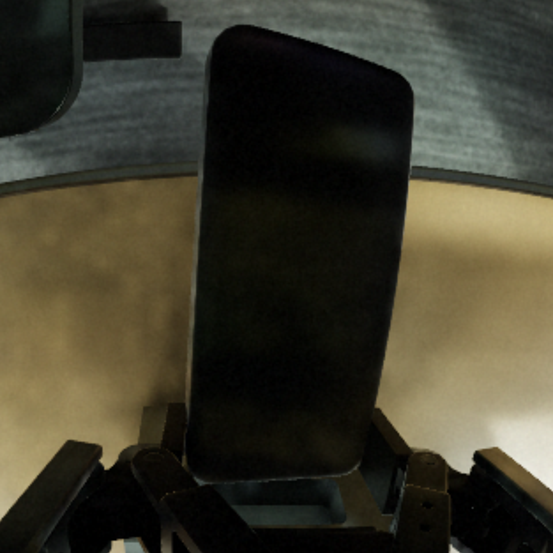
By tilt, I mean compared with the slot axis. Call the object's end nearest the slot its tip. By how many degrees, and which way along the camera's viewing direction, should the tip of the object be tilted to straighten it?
10.6° away from the camera

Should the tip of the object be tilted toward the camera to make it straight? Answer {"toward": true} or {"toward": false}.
{"toward": false}

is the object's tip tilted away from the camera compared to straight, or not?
no

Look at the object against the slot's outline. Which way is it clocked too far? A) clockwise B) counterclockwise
B

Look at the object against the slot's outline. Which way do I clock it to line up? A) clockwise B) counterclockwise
A

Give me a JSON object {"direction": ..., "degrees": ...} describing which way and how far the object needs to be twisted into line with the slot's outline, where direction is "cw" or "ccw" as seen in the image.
{"direction": "cw", "degrees": 5.0}

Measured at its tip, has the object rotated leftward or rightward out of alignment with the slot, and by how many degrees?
Rightward, 2.7°

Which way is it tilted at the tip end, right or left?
right

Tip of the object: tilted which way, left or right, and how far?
2.7° to the right
